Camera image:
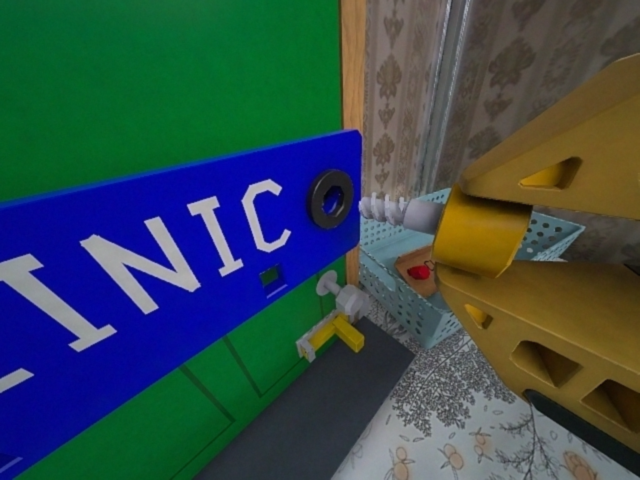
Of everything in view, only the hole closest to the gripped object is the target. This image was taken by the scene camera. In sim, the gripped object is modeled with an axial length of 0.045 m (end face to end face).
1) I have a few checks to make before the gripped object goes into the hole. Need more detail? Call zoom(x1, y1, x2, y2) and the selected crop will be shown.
zoom(280, 110, 470, 300)
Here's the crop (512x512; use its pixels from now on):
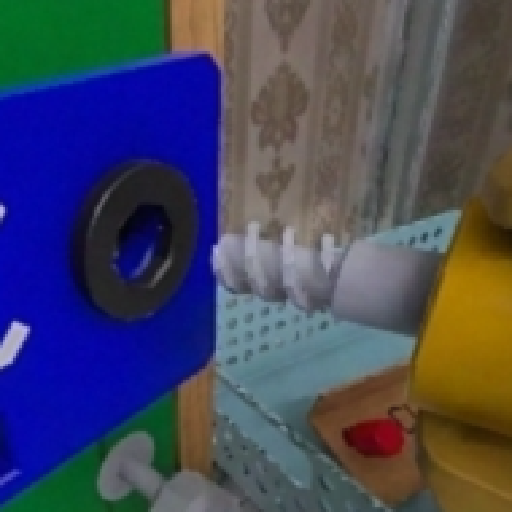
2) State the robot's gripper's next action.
Tilt the gripped object's tail end 5 degrees toward the bottom of the picture and 10 degrees nearer to the camera, pivoting on its leading end. Shift the gripped object 2.3 mm toward the bottom of the picture and 5.5 mm nearer to the camera. Then push it straight in.
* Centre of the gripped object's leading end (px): x=221, y=253
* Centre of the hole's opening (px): x=147, y=246
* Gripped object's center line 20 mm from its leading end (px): x=366, y=283
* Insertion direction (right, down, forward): [-0.66, -0.36, 0.66]
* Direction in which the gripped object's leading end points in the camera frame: [-0.80, -0.28, 0.53]
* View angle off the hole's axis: 48 degrees
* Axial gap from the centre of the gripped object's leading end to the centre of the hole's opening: 9.3 mm
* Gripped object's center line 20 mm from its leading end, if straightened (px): x=353, y=294
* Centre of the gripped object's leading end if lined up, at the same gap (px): x=194, y=262
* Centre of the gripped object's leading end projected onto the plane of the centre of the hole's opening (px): x=174, y=238
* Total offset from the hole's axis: 5.9 mm
